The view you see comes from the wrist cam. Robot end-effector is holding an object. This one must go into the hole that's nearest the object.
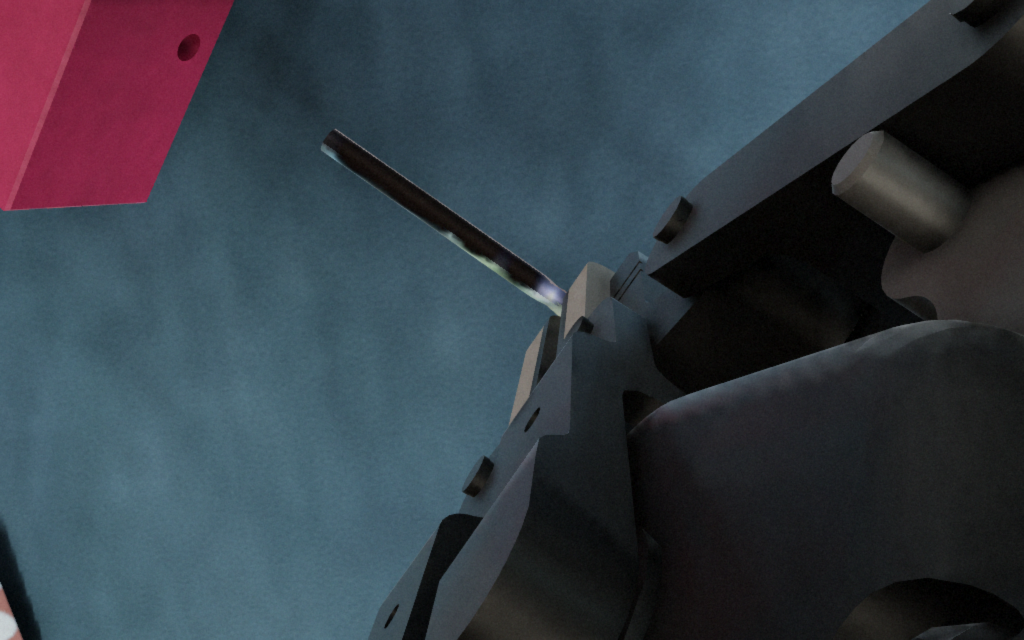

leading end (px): [328, 139]
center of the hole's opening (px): [188, 47]
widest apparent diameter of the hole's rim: 30 px
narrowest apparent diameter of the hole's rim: 19 px
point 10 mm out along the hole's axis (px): [234, 79]
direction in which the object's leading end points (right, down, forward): [-0.82, -0.57, 0.04]
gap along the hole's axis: 27.6 mm
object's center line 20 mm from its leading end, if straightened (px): [427, 208]
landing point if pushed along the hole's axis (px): [202, 51]
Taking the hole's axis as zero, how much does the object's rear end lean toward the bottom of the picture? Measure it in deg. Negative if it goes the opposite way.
0
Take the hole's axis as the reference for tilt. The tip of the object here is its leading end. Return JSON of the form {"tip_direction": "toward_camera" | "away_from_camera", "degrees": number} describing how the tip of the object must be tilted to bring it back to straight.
{"tip_direction": "away_from_camera", "degrees": 11}
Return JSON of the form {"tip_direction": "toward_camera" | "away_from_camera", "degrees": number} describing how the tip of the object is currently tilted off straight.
{"tip_direction": "toward_camera", "degrees": 11}
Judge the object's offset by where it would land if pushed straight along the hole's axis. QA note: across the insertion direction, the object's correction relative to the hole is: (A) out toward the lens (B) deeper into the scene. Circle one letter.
A
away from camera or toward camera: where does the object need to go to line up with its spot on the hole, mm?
toward camera, 3.3 mm
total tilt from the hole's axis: 11 deg
